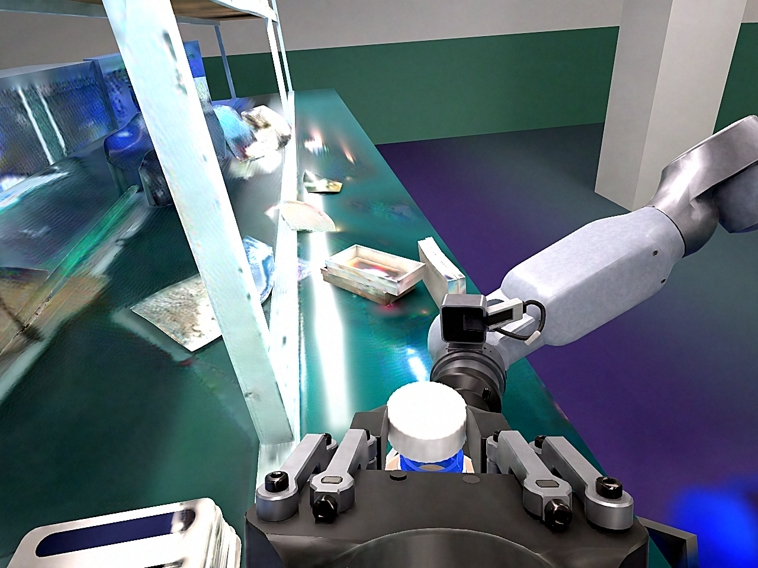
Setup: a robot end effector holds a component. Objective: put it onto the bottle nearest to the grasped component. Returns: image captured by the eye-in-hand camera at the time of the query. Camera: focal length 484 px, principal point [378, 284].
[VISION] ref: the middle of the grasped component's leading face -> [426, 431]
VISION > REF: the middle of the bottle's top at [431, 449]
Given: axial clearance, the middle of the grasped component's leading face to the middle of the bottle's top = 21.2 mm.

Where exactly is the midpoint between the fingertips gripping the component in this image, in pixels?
[426, 410]
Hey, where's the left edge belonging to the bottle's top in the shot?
[401, 449]
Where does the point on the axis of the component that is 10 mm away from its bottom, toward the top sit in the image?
[426, 415]
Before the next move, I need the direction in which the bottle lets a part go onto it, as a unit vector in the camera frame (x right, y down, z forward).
[0.06, 0.88, 0.47]
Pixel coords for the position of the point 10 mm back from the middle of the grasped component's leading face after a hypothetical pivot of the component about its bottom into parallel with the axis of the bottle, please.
[425, 415]
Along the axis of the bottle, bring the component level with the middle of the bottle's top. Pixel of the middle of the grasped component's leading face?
[426, 463]
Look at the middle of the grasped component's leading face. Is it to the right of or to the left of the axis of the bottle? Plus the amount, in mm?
left, 2 mm
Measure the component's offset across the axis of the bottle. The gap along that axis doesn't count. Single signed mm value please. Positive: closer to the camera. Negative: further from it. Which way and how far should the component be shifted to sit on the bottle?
-9
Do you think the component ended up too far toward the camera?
Yes
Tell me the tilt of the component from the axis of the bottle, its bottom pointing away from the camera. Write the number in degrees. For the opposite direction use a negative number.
+1
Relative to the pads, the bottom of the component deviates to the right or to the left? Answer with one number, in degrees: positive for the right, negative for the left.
0
